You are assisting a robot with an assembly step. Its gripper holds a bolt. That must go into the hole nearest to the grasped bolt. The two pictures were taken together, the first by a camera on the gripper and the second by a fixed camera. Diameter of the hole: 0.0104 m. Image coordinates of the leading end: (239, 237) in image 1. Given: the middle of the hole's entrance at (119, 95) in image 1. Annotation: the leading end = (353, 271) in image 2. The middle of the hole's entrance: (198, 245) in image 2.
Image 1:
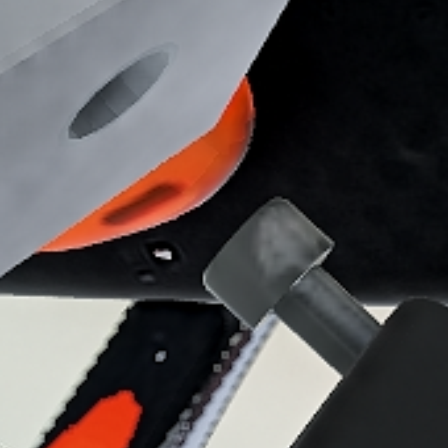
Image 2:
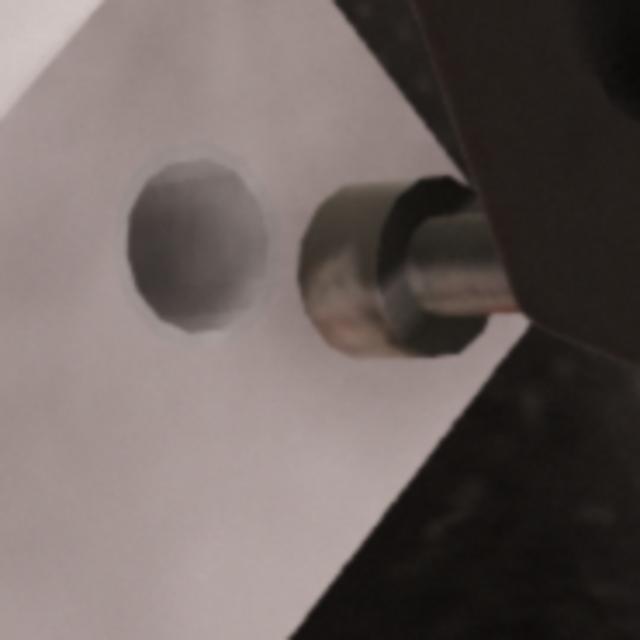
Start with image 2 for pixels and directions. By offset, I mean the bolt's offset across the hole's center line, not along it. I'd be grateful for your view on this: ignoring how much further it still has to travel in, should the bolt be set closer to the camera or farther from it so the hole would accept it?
farther
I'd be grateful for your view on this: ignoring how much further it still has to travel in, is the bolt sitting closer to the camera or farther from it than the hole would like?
closer
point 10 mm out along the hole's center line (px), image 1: (201, 192)
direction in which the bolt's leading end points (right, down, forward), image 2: [-0.56, -0.05, 0.83]
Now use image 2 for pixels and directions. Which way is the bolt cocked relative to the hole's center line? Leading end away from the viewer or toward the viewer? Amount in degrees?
toward, 7°
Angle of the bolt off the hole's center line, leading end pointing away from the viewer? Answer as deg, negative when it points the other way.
-7
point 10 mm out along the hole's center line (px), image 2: (311, 230)
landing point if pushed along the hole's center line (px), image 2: (186, 290)
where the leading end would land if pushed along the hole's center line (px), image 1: (124, 102)
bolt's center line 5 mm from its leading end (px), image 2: (424, 267)
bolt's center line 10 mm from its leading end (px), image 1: (330, 320)
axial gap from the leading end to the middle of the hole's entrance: 14.4 mm
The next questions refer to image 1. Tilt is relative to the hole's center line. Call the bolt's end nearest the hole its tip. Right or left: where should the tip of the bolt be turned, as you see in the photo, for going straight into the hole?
right
